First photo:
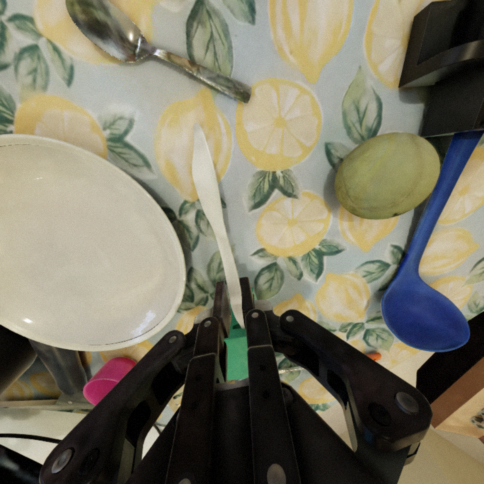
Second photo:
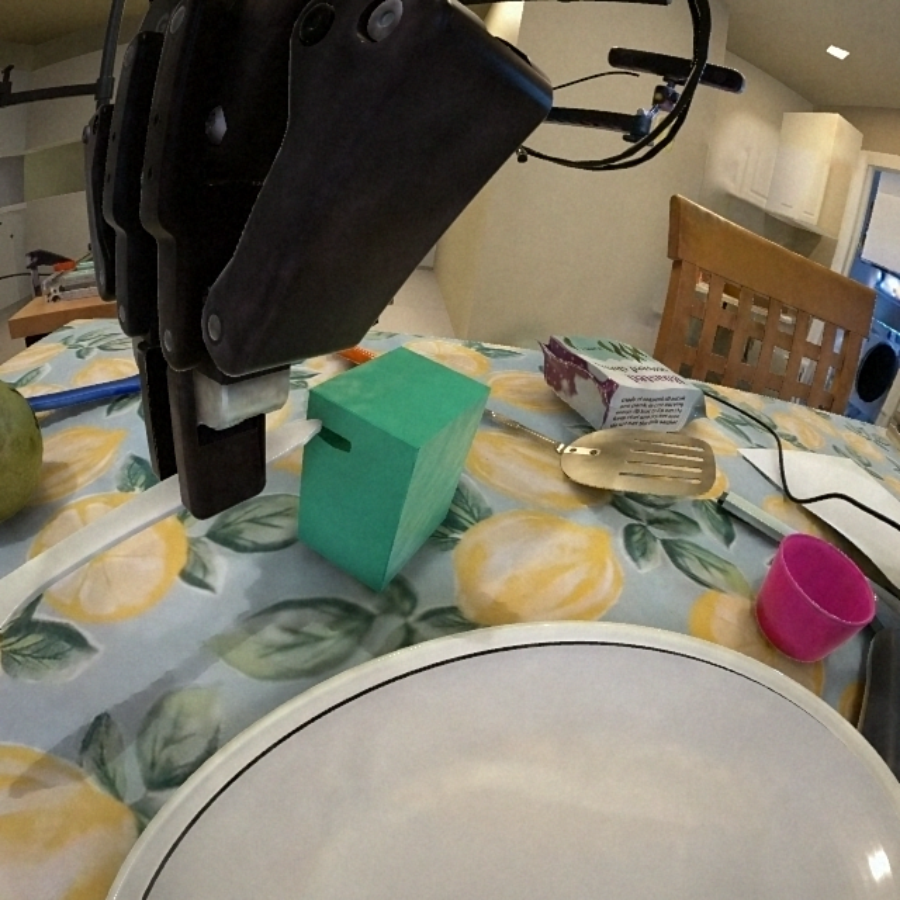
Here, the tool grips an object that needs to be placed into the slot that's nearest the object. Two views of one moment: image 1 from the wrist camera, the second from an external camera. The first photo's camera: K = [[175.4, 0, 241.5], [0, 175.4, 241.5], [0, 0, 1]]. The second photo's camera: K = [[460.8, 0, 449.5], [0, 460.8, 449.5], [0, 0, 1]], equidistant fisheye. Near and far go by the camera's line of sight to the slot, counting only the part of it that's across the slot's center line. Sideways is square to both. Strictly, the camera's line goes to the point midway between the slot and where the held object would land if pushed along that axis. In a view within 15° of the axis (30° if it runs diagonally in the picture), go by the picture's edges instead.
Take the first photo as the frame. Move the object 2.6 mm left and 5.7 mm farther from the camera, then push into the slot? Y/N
No. Swing the object's rear end 7° left, pivoting on its leading end. Then make that move, and guide it straight in.
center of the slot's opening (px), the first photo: [239, 325]
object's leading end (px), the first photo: [243, 327]
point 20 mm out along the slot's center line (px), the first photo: [233, 309]
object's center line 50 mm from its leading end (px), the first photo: [232, 280]
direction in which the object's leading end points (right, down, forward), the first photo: [0.19, 0.93, 0.32]
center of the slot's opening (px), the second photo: [332, 439]
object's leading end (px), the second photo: [319, 423]
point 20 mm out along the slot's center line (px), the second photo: [288, 467]
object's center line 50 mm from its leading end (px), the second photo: [179, 496]
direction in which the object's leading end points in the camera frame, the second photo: [0.54, -0.39, 0.74]
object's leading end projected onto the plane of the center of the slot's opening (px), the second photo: [323, 421]
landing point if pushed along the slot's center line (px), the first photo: [244, 328]
